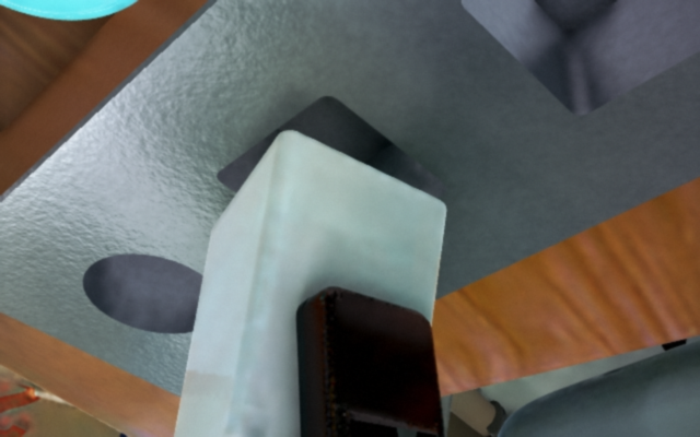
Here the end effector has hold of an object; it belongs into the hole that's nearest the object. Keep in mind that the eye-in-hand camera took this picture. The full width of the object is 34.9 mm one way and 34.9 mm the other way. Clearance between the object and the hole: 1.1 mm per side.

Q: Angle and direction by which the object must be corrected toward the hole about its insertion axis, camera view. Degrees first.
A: 15° clockwise
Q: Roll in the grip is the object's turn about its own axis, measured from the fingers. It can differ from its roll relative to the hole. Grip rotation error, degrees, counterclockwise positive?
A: +8°
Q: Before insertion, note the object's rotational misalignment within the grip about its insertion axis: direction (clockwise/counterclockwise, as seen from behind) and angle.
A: Counterclockwise, 8°
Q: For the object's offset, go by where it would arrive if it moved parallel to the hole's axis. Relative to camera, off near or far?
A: Near
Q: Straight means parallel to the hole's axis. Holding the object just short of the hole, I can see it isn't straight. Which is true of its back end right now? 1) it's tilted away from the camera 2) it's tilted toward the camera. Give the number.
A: 2
